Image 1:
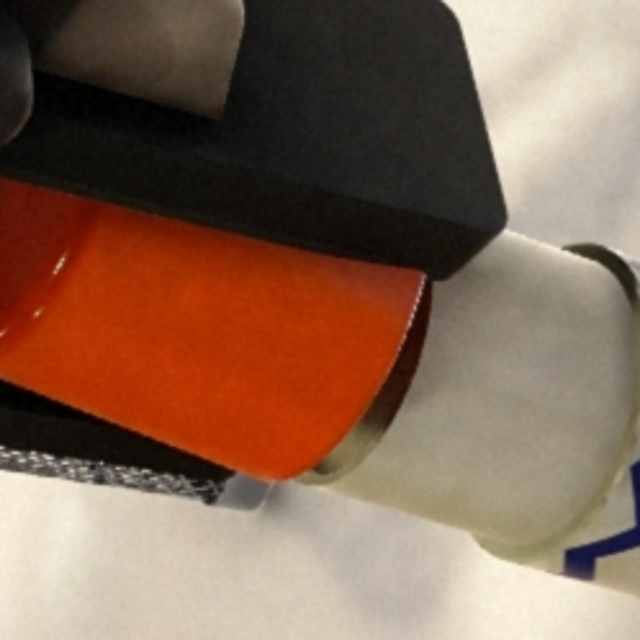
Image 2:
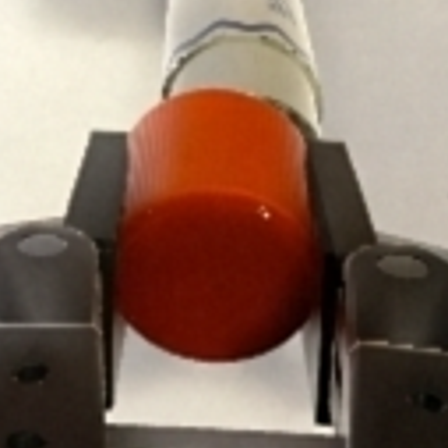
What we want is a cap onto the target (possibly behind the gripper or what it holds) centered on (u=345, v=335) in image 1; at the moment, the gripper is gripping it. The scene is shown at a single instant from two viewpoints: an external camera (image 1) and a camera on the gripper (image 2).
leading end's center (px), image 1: (328, 307)
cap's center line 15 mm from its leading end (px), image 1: (152, 232)
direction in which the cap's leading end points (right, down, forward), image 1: [0.83, 0.38, 0.40]
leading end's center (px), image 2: (214, 170)
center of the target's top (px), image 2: (245, 166)
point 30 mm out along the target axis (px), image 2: (254, 289)
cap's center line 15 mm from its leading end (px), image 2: (213, 236)
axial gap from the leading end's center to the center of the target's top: 0.005 m
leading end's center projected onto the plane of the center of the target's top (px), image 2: (214, 154)
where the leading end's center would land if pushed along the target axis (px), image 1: (380, 324)

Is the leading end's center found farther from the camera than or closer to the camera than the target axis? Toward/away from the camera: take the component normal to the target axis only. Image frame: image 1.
closer

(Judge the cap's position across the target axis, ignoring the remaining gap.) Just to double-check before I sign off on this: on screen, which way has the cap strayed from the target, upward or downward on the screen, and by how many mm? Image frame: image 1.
Upward, 2 mm

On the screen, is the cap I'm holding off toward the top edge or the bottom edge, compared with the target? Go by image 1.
top

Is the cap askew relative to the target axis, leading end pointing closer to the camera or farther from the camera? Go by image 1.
closer

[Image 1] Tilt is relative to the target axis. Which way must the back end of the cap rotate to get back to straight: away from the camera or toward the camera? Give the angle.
Toward the camera, 3°

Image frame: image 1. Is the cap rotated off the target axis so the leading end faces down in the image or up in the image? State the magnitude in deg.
4° down

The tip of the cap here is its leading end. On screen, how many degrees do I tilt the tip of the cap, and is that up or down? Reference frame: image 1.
4°, up
